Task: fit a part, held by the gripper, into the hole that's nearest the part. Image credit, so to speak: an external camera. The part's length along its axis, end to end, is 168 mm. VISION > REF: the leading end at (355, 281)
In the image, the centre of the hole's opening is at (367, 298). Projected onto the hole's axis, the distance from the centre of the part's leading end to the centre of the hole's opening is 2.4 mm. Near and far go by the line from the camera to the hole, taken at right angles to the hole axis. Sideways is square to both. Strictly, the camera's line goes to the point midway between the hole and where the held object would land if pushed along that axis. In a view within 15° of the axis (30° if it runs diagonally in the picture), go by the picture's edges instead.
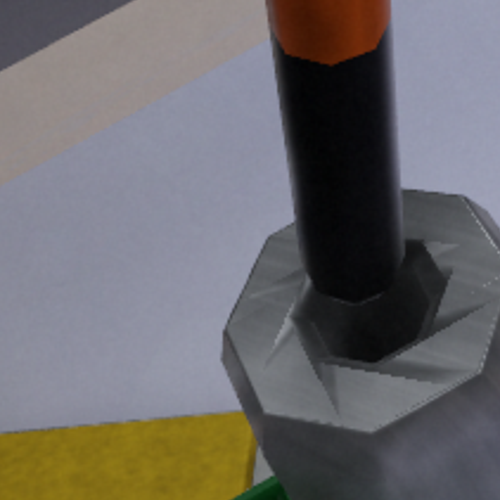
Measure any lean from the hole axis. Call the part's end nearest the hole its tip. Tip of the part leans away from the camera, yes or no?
Yes
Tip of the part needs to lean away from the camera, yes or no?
No
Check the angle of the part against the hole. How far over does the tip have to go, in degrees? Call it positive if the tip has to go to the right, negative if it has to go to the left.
+12°
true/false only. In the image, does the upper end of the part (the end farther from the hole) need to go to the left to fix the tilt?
true
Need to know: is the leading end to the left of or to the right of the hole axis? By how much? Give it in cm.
0.0 cm
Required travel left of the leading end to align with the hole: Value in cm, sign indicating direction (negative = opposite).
0.0
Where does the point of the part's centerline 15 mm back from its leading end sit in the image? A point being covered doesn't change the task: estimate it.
(342, 152)
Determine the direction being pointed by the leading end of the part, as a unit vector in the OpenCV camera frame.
[0.04, 0.72, 0.69]
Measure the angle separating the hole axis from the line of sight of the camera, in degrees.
39
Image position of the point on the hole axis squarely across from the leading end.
(358, 280)
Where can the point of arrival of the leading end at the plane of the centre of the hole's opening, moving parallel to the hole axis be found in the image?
(364, 300)
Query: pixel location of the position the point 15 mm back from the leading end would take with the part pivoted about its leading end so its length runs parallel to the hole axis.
(292, 152)
